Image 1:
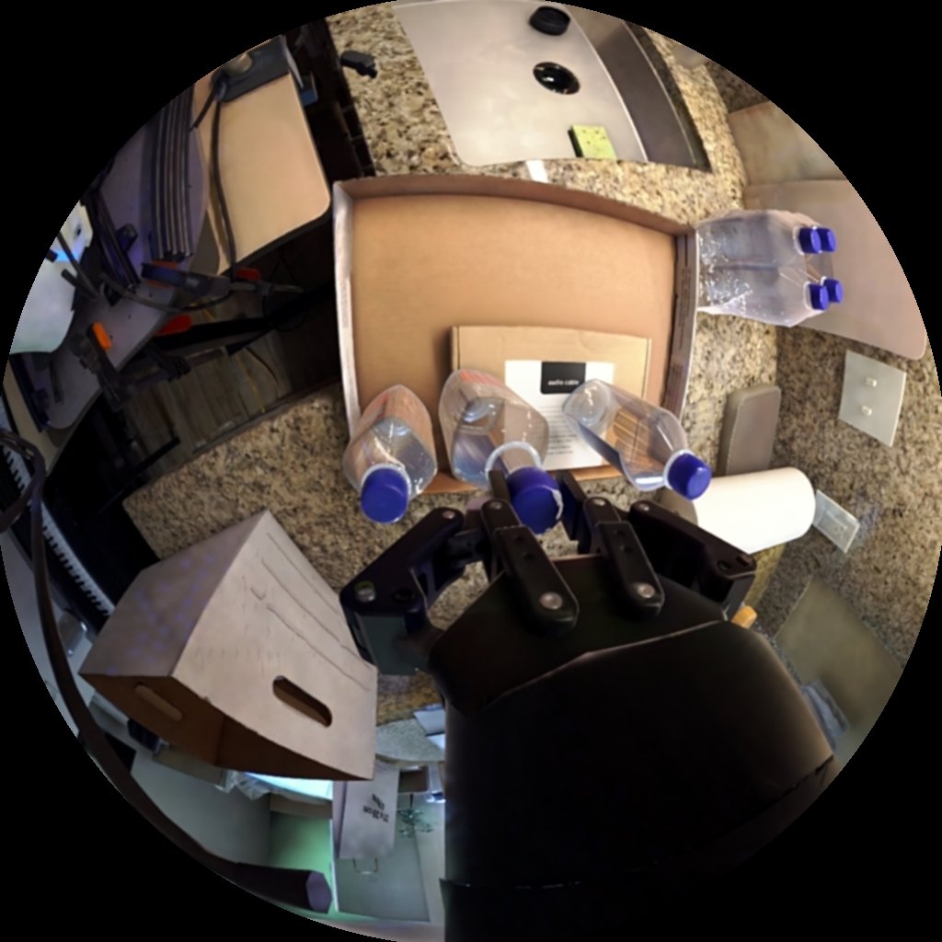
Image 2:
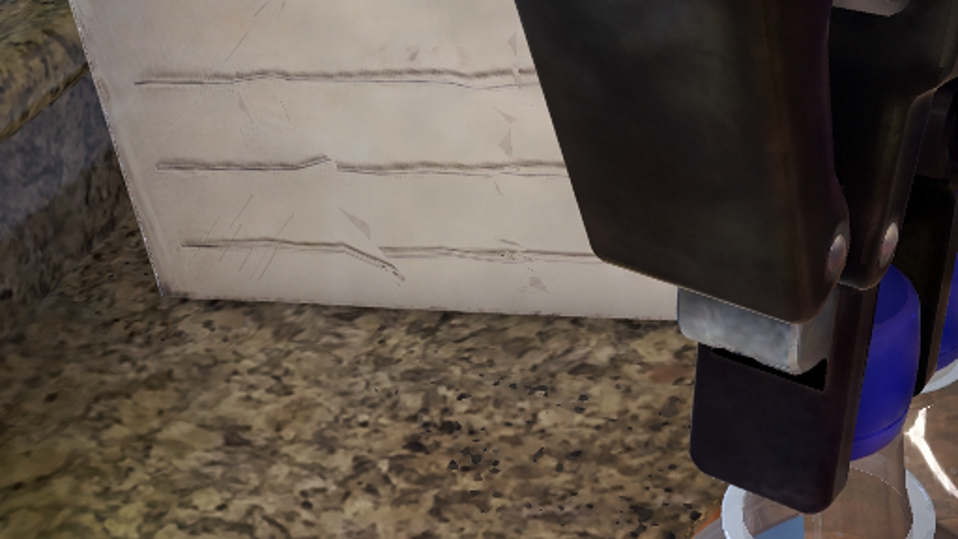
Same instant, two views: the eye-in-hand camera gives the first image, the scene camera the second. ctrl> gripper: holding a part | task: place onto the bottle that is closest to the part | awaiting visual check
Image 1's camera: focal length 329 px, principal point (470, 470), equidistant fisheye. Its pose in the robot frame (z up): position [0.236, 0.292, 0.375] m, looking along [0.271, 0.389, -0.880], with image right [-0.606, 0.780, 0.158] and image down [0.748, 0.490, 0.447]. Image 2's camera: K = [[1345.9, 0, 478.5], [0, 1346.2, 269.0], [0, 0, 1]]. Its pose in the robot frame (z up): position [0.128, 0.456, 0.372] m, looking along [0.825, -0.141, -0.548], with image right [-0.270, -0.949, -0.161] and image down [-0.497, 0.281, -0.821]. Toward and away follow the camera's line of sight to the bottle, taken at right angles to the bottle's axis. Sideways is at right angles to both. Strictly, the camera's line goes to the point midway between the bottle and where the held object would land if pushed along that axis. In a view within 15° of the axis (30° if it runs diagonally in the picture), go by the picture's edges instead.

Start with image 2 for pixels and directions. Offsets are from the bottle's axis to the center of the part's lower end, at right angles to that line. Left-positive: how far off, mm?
2.9 mm
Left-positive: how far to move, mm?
-2.9 mm
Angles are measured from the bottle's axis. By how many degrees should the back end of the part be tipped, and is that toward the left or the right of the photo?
7°, toward the left.
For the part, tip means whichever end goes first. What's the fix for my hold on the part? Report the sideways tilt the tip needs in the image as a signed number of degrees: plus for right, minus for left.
7°
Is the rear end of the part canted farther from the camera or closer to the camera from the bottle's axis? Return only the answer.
Farther
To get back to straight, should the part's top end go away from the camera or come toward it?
Toward
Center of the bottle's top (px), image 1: (522, 484)
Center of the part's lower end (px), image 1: (527, 491)
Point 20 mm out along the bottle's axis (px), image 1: (534, 504)
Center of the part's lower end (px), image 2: (803, 405)
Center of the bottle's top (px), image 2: (823, 426)
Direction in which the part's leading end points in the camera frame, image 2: [0.02, 0.86, 0.52]
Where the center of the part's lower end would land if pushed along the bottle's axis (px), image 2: (804, 427)
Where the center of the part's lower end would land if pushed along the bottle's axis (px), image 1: (525, 487)
